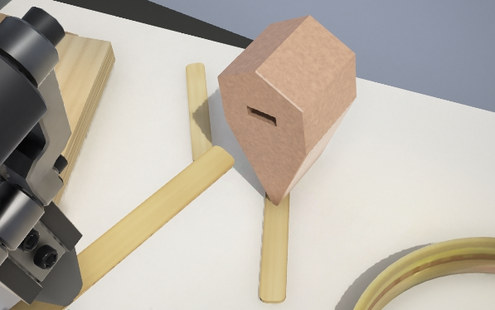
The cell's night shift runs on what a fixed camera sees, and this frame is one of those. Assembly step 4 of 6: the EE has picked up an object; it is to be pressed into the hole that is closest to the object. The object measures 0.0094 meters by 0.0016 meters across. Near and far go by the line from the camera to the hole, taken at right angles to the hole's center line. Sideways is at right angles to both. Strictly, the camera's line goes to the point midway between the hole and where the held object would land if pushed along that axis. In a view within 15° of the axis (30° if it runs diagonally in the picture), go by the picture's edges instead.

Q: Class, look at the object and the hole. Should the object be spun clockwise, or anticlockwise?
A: anticlockwise

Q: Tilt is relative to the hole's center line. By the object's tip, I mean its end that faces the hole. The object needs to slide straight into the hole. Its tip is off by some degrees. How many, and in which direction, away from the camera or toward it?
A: 8 degrees, away from the camera.

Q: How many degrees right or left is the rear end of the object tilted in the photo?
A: 6° left.

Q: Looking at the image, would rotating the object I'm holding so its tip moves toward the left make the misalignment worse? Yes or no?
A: No

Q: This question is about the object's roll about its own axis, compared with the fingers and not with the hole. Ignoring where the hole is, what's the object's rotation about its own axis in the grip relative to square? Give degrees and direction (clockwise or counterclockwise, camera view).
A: 19° clockwise
